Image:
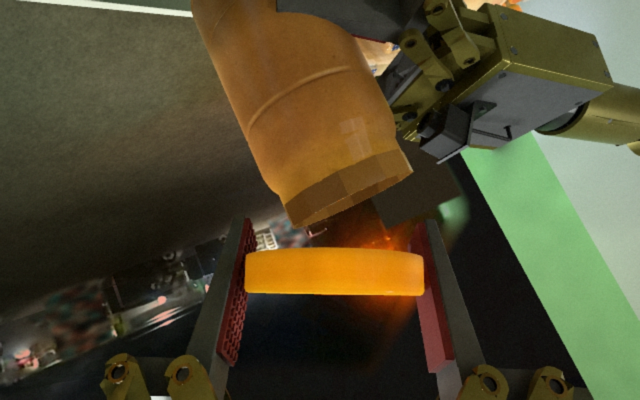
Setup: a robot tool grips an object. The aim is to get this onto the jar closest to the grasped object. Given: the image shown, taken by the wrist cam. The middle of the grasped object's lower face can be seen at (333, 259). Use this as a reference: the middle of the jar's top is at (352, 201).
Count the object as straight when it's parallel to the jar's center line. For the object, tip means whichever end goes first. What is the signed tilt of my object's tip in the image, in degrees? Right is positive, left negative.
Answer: 24°
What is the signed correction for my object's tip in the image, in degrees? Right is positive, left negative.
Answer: -24°
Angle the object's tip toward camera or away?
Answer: toward
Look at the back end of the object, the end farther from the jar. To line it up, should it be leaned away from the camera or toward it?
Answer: Away
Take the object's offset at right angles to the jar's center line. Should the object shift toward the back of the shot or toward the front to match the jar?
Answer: Toward the back
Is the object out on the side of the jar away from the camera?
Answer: No
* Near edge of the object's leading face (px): (328, 247)
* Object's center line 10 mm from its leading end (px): (333, 282)
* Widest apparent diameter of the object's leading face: 177 px
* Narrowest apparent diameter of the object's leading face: 19 px
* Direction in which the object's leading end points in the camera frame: [0.02, -0.96, 0.28]
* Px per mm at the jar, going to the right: 1.9
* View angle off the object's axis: 84°
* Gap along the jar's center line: 21.4 mm
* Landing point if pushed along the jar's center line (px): (313, 215)
